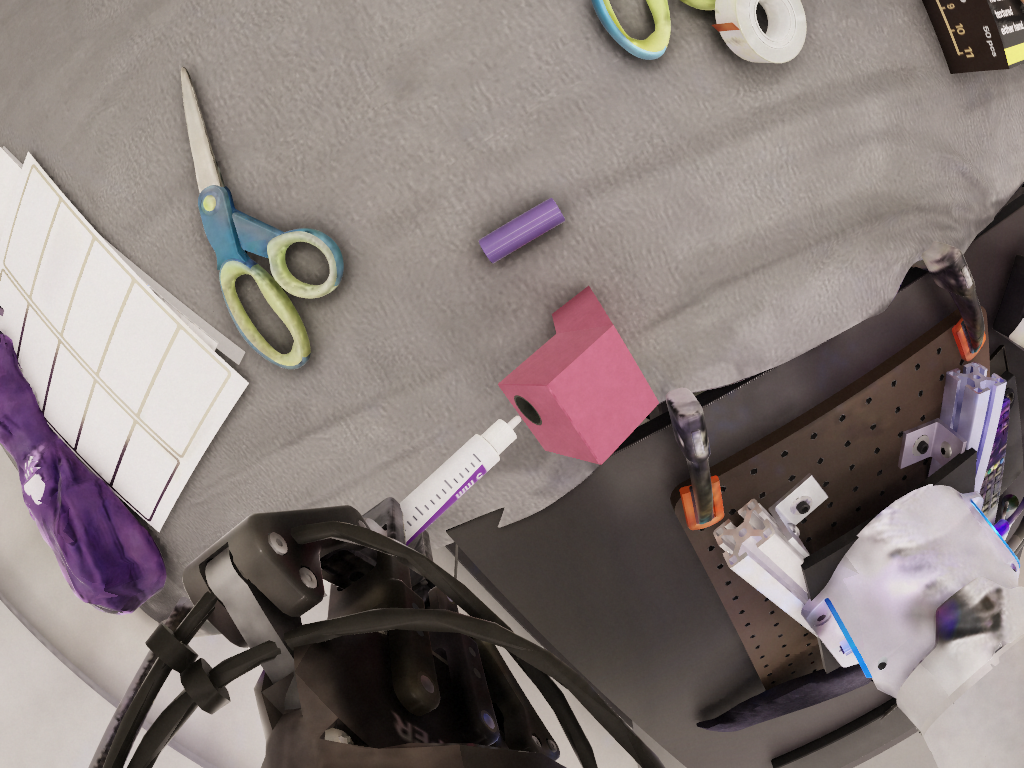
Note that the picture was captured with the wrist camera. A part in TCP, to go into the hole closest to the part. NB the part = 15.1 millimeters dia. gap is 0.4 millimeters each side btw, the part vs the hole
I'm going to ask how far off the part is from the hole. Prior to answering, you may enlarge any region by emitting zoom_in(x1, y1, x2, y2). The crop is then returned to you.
zoom_in(410, 330, 580, 500)
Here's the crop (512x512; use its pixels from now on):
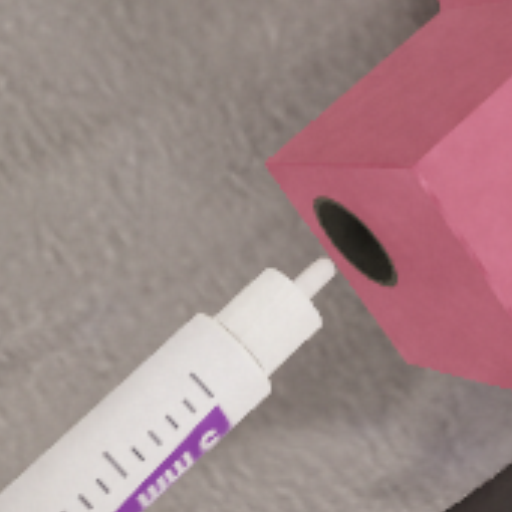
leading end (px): (331, 261)
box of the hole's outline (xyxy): [318, 201, 392, 282]
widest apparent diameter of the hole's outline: 104 px
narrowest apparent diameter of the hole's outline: 33 px
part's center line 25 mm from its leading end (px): (207, 377)
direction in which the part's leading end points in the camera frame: [0.70, -0.64, 0.31]
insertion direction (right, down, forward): [0.71, -0.62, 0.33]
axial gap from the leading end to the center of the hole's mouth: 8 mm
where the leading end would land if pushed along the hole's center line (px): (370, 226)
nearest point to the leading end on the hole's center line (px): (318, 276)
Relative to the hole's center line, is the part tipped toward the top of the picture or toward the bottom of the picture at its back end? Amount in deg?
1° down
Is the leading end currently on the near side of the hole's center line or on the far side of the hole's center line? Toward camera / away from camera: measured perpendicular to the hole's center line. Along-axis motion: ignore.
near side
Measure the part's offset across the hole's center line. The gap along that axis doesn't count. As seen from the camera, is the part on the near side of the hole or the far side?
near
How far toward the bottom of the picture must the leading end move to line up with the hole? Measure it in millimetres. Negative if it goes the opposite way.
0
